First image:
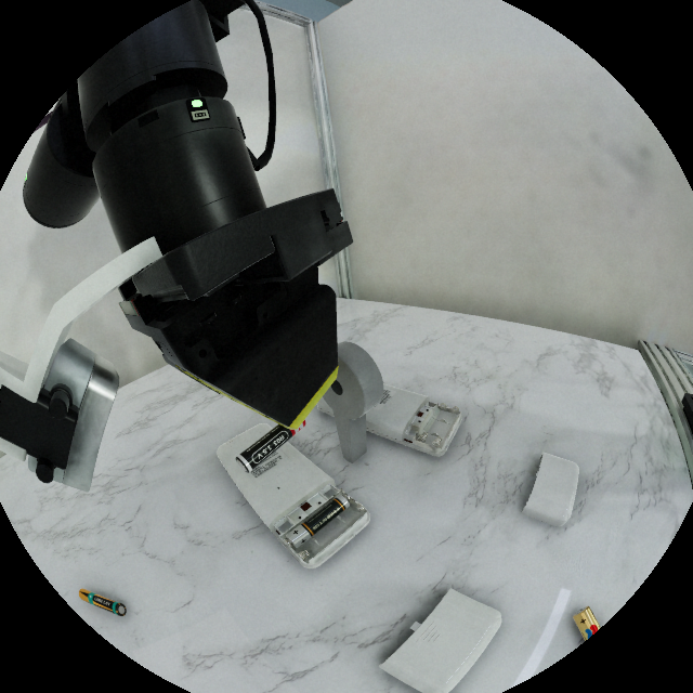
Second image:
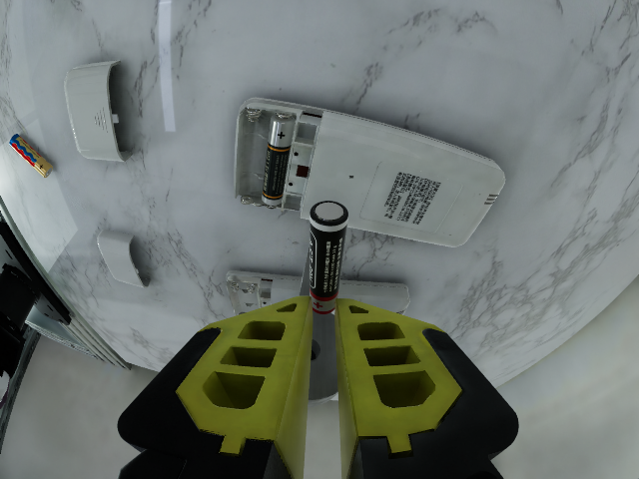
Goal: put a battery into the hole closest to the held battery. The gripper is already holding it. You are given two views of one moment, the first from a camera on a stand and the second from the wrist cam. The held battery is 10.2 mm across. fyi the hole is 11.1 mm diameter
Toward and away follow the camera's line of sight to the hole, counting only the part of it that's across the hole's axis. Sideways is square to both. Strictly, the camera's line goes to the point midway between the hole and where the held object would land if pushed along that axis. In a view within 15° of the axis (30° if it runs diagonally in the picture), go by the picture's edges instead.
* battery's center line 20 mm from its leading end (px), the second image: (325, 271)
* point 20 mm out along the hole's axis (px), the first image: (310, 402)
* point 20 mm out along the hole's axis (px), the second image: (316, 329)
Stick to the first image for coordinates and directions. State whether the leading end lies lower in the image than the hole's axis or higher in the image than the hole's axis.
lower
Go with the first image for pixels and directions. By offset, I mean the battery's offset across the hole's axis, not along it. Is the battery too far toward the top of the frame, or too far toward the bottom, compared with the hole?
Too far toward the bottom
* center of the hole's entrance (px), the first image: (336, 387)
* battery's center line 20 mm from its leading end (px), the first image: (276, 438)
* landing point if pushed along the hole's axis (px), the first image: (337, 395)
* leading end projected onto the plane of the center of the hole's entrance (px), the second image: (309, 337)
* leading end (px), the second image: (323, 305)
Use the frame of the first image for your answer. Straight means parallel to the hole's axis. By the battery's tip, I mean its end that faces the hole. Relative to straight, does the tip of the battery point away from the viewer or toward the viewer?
away
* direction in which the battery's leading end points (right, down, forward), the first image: [0.58, -0.40, 0.71]
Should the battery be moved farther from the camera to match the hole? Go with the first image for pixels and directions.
No
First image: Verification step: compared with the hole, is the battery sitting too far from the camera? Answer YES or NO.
YES
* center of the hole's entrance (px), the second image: (308, 349)
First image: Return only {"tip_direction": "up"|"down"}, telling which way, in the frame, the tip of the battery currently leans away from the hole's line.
{"tip_direction": "up"}
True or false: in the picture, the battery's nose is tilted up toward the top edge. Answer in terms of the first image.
True
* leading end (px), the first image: (301, 417)
